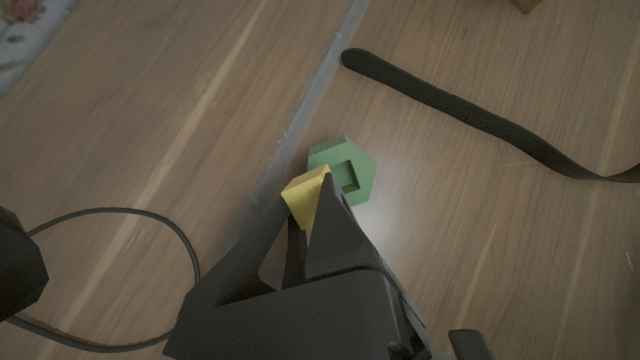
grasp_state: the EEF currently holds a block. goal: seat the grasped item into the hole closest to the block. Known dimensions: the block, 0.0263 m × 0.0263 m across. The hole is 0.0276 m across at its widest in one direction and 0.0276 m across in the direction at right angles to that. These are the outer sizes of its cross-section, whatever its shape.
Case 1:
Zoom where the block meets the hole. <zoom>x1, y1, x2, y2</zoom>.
<zoom>240, 80, 410, 250</zoom>
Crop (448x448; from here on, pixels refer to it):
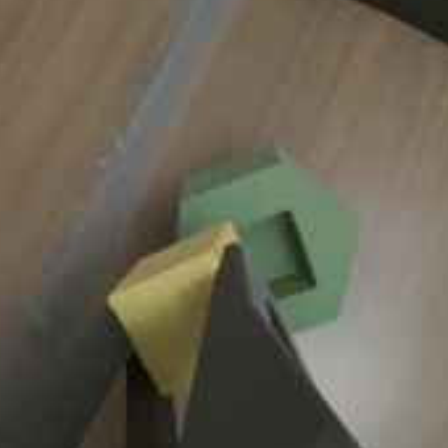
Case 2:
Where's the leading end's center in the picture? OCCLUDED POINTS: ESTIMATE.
[206, 284]
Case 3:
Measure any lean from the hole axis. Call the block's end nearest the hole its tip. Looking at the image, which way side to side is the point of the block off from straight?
Right
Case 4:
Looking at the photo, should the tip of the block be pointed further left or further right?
It should be pointed further left.
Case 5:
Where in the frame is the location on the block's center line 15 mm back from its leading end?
[195, 307]
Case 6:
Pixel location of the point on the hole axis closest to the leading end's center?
[269, 310]
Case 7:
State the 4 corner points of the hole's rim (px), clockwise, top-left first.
[203, 240], [290, 208], [318, 286], [236, 315]
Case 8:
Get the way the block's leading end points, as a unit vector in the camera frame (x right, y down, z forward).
[0.17, -0.32, 0.93]
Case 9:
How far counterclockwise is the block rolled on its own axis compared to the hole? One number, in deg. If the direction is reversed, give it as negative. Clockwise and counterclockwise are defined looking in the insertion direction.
5.9
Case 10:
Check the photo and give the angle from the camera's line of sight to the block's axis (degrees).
23.3
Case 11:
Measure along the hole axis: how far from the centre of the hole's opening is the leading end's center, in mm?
31.2 mm
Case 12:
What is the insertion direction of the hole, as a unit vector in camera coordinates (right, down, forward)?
[0.02, -0.39, 0.92]
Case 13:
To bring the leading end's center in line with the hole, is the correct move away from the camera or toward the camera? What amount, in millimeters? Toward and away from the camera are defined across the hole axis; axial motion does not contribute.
8.6 mm away
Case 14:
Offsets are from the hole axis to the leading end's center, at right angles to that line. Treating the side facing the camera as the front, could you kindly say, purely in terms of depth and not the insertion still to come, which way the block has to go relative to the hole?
Toward the back
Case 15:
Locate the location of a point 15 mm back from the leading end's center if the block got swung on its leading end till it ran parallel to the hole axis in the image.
[205, 312]
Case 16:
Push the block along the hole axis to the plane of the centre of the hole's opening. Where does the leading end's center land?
[209, 241]
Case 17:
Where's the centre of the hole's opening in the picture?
[262, 263]
